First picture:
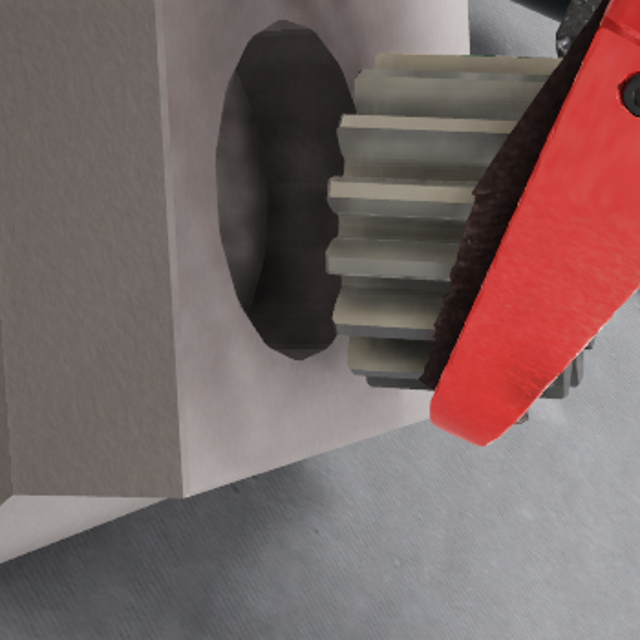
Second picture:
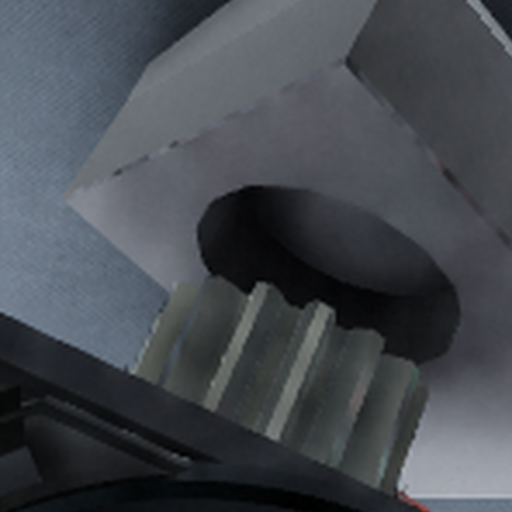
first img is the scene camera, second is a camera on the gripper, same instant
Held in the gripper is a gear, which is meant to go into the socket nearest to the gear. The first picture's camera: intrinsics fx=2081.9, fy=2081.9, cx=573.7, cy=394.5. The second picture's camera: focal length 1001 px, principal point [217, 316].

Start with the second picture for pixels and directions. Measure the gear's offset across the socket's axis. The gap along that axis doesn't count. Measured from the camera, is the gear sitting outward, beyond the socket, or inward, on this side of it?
Outward
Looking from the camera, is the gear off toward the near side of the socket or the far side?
Far side
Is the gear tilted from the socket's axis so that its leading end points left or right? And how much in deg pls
left, 3 degrees
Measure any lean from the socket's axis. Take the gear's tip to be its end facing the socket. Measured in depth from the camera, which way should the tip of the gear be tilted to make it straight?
Away from the camera
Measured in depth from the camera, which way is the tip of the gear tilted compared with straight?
Toward the camera
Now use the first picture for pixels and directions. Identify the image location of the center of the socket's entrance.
[298, 191]
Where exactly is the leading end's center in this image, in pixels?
[378, 220]
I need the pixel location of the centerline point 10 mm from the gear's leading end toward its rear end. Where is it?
[454, 224]
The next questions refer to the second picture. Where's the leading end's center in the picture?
[294, 349]
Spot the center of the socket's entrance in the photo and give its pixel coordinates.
[323, 284]
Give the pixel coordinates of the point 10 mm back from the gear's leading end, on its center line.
[270, 407]
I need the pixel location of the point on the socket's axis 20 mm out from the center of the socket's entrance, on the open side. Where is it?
[271, 390]
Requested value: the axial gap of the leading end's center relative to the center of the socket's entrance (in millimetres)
9.7 mm
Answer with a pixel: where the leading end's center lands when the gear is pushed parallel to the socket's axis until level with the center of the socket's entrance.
[318, 300]
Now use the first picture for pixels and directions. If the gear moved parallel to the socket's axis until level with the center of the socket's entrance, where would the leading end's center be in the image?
[310, 222]
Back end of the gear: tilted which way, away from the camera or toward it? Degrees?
Away from the camera, 7°
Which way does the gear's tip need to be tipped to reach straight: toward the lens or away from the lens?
Away from the lens, by 7°.
